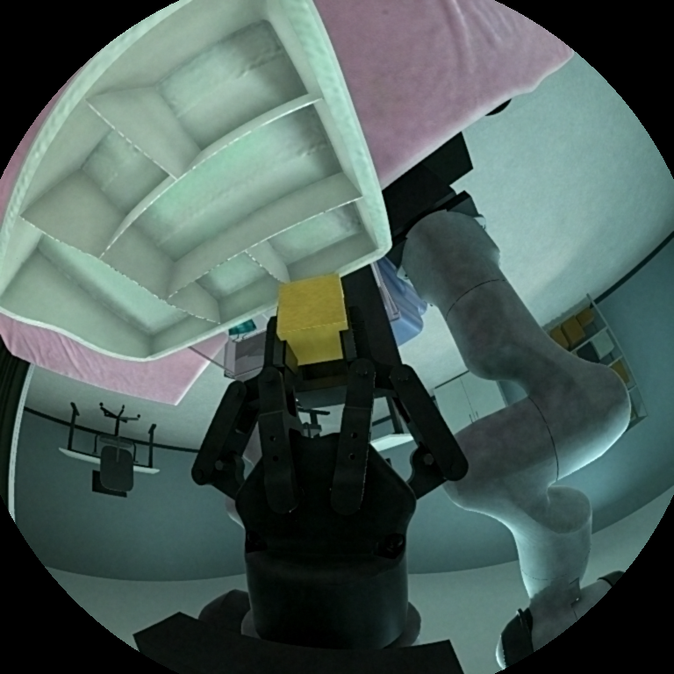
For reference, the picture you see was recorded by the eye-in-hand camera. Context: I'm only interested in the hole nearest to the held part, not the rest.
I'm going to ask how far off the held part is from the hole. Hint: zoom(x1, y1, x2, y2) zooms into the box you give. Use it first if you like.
zoom(250, 270, 380, 400)
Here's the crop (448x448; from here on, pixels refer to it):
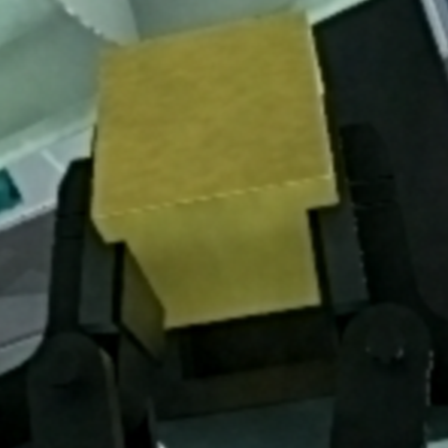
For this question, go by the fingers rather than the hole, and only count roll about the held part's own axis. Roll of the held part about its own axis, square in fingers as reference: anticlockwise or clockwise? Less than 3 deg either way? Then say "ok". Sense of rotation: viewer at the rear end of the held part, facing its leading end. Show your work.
Across its leading end, its midline runs from (158, 246) to (345, 214)
Square in the fingers, that would run from (158, 241) to (345, 219)
So it's rolled about 4° anticlockwise
So: anticlockwise
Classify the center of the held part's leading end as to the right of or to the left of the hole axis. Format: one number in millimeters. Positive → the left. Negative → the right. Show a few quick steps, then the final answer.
Leading end at (250, 230), hole at (264, 284)
Gap along the axis ≈ 20.0 mm
Pushed straight in, it lands at (262, 283)
Its miss has a component of 2.4 px to the left
Scale that way ≈ 4.93 px/mm
Offset = 2.4 / 4.93 = 0.5 mm
So: 0.5
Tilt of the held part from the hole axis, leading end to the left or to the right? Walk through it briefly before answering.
Leading end at (250, 230)
30 mm back along its center line: (212, 127)
If it were straight, that would be at (228, 127)
The difference has a component of 15.5 px to the left
At about 6.39 px/mm, that's 15.5 / 6.39 = 2.4 mm
Its rear end leans asin(2.4 / 30) = 5° that way, so its leading end points to the right
So: right
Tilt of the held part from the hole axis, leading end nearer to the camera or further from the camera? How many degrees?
2 deg nearer
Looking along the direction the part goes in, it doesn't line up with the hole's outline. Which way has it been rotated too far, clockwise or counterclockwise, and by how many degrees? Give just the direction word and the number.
clockwise 2
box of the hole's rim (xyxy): [169, 196, 370, 380]
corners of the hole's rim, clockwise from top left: (169, 223), (339, 196), (370, 351), (182, 380)
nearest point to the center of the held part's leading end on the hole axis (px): (253, 231)
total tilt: 5 deg
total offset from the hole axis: 0.6 mm
